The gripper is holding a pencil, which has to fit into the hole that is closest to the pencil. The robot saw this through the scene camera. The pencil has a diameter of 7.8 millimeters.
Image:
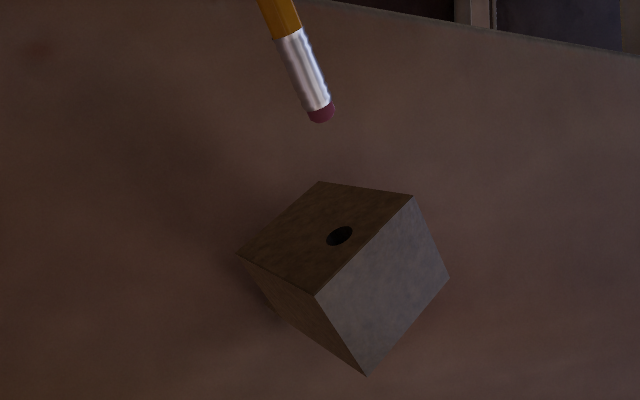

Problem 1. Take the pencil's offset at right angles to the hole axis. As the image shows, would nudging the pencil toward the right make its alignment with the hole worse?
Yes
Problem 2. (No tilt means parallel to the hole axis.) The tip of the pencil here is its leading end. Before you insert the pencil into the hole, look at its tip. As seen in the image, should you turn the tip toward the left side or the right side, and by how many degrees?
The right side, 3.4 degrees
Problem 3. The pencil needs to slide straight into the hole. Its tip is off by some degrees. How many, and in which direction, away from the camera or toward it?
5.8 degrees, away from the camera.
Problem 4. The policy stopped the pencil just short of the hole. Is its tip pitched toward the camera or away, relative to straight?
Its tip is pitched away from the camera.
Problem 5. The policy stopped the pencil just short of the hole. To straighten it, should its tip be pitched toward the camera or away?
Its tip should be pitched toward the camera.
